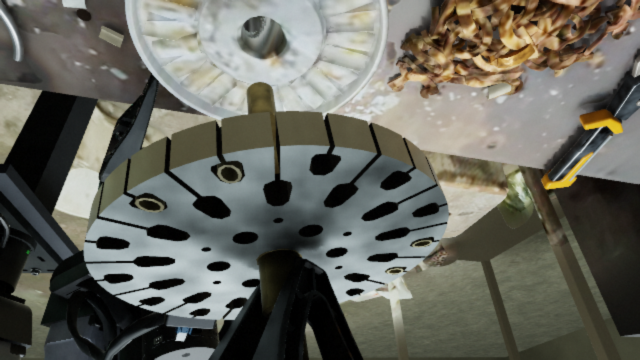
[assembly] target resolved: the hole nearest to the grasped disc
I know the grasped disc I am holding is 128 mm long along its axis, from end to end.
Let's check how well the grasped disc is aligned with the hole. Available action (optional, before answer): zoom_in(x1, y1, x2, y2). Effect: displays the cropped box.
zoom_in(160, 0, 380, 220)
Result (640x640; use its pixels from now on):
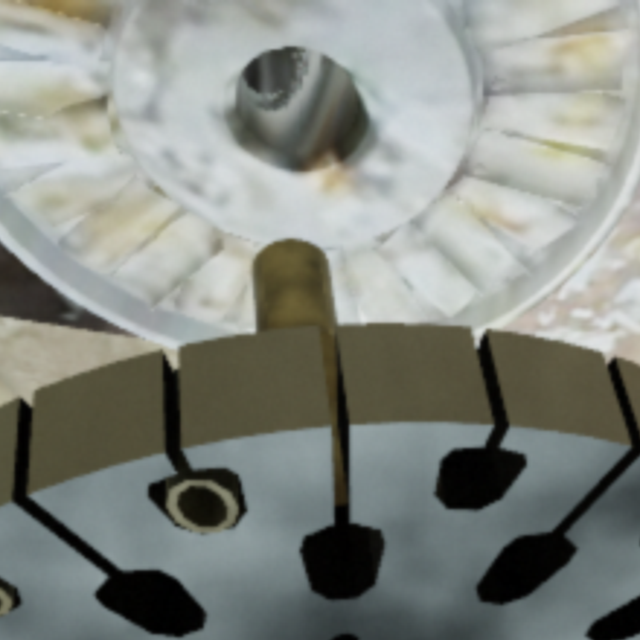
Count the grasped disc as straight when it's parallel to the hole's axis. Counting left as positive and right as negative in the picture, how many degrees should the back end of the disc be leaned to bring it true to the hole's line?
7°
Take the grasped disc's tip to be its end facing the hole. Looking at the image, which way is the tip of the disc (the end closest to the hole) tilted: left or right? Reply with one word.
left
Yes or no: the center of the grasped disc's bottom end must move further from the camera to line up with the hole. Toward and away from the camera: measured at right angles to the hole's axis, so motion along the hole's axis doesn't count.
No
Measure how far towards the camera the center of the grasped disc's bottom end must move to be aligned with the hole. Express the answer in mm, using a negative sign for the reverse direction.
7.0
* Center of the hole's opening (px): (296, 111)
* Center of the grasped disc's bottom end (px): (290, 268)
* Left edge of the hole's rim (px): (224, 103)
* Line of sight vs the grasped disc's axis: 42°
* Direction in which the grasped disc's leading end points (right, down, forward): [-0.16, -0.80, 0.58]
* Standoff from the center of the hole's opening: 33.4 mm
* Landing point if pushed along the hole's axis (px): (298, 145)
